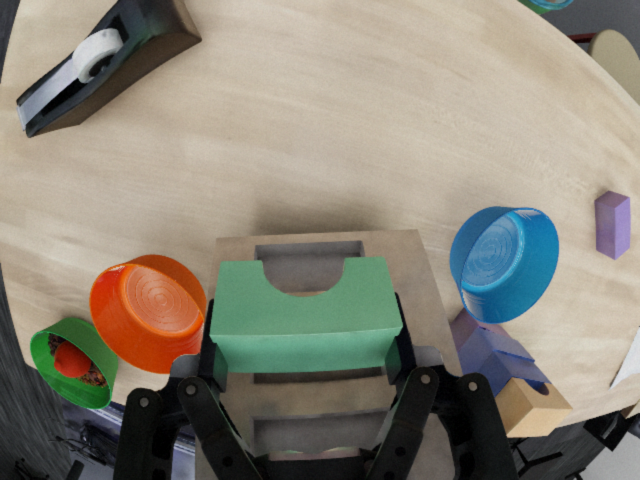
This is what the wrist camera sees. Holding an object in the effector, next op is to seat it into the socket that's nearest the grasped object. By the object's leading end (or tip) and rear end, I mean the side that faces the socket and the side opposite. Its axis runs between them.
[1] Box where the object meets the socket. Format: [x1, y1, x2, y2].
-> [170, 180, 470, 480]
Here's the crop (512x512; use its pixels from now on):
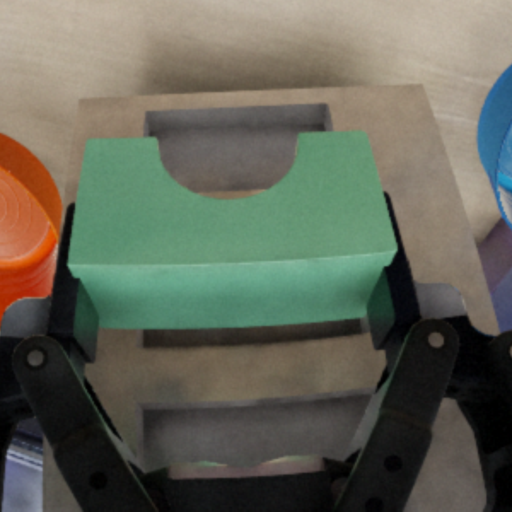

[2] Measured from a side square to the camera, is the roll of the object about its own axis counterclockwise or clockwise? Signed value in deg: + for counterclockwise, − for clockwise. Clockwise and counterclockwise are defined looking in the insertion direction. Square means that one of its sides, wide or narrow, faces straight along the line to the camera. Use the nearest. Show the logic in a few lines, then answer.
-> Across its leading end, its midline runs from (105, 270) to (356, 260)
Square to the camera, that would run from (105, 270) to (356, 261)
So it's rolled about 0°
Final answer: 0

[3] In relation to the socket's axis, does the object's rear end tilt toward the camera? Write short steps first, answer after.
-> If it were straight, the object would be seen about 23° from end-on
It's seen about 28° from end-on
Its rear end leans 28 - 23 = 5° away from the camera, so its leading end points toward the camera
Final answer: No

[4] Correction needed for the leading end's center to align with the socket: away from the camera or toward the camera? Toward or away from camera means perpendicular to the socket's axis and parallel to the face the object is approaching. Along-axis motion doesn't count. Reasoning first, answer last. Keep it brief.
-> Leading end at (231, 268), socket at (250, 287)
Gap along the axis ≈ 24.2 mm
Pushed straight in, it lands at (232, 296)
Its miss has a component of 9.5 px toward the camera
Scale that way ≈ 2.76 px/mm
Offset = 9.5 / 2.76 = 3.4 mm
Final answer: Away
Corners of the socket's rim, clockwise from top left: (138, 238), (352, 226), (372, 333), (135, 348)
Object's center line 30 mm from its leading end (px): (228, 211)
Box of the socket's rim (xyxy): [135, 226, 372, 348]
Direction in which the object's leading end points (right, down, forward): [-0.02, 0.71, 0.70]
